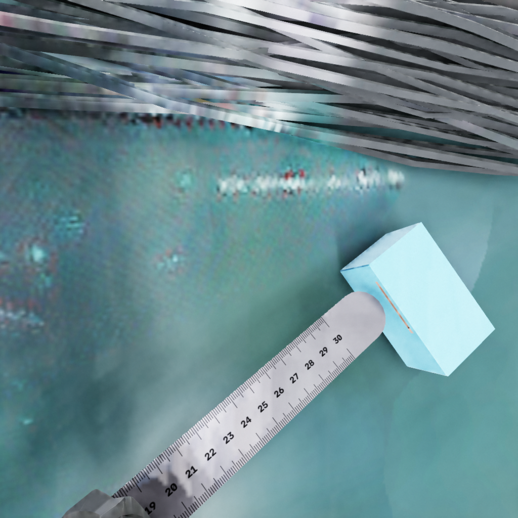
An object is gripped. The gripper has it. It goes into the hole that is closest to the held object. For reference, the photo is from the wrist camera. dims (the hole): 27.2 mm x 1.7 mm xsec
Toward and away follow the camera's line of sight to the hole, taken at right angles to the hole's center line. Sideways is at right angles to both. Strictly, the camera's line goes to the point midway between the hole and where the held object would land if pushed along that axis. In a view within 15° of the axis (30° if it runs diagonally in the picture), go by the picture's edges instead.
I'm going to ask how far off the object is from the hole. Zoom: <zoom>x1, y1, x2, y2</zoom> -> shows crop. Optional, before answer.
<zoom>220, 250, 430, 460</zoom>
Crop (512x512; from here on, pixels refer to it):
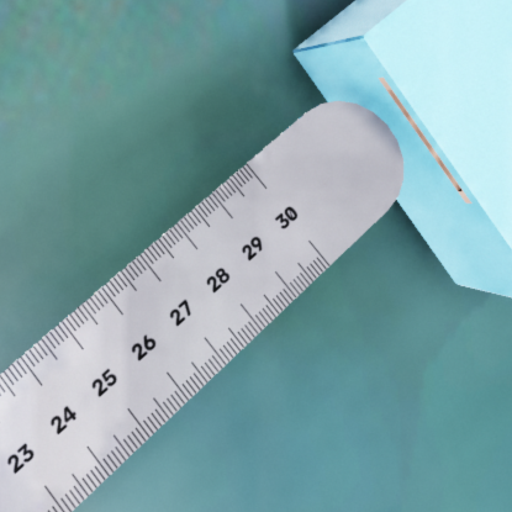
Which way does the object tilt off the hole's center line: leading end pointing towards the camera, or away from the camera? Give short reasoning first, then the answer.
Leading end at [386, 124]
50 mm back along its center line: [224, 270]
If it were straight, that would be at [217, 270]
The difference has a component of 4.6 px towards the camera
At about 1.04 px/mm, that's 4.6 / 1.04 = 4.4 mm
Its rear end leans asin(4.4 / 50) = 5° that way, so its leading end points away from the camera
=> away
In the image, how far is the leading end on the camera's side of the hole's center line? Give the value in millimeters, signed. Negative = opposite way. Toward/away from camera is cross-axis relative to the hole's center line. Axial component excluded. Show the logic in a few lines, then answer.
Leading end at [386, 124], hole at [424, 140]
Gap along the axis ≈ 3.1 mm
Pushed straight in, it lands at [396, 116]
Its miss has a component of 4.1 px away from the camera
Scale that way ≈ 2.03 px/mm
Offset = 4.1 / 2.03 = 2.0 mm
=> -2.0
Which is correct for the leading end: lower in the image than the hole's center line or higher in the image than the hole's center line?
higher
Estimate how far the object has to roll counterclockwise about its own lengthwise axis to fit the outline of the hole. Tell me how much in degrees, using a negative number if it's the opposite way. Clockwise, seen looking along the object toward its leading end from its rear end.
-11
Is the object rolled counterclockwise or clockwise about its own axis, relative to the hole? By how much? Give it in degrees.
11° counterclockwise
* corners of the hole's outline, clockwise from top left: [386, 89], [391, 89], [463, 191], [458, 191]
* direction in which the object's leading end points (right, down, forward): [0.76, -0.55, 0.35]
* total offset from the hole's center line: 8.0 mm
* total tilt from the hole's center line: 5°
